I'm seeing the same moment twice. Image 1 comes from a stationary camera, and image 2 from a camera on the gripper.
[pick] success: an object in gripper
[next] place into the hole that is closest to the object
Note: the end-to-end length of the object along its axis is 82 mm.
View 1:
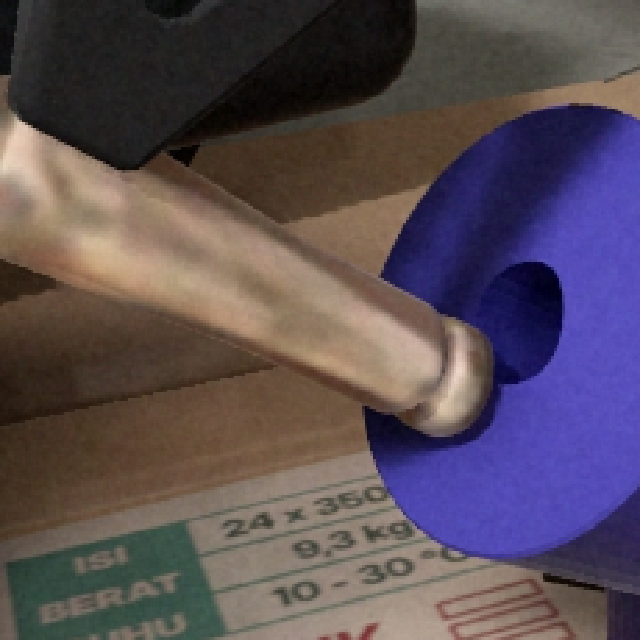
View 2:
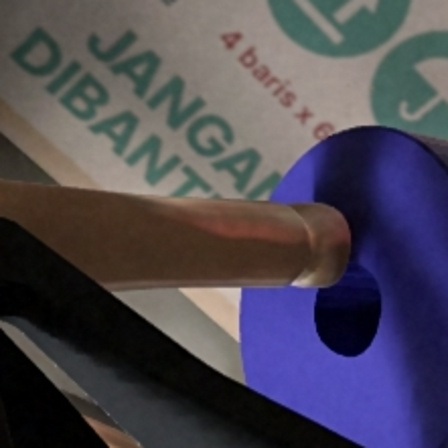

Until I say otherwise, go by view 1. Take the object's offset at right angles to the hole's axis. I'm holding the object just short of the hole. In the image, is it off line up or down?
down

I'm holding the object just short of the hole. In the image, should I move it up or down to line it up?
up

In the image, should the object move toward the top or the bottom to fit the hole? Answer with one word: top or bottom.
top

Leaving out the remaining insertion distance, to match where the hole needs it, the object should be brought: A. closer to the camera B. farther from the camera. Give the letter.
A

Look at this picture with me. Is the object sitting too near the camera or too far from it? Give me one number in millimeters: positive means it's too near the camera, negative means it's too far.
-5.0 mm

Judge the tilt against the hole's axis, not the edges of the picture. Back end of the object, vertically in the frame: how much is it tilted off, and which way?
6°, up

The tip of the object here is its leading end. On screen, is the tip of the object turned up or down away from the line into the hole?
down

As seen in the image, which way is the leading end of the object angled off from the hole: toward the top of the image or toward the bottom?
bottom
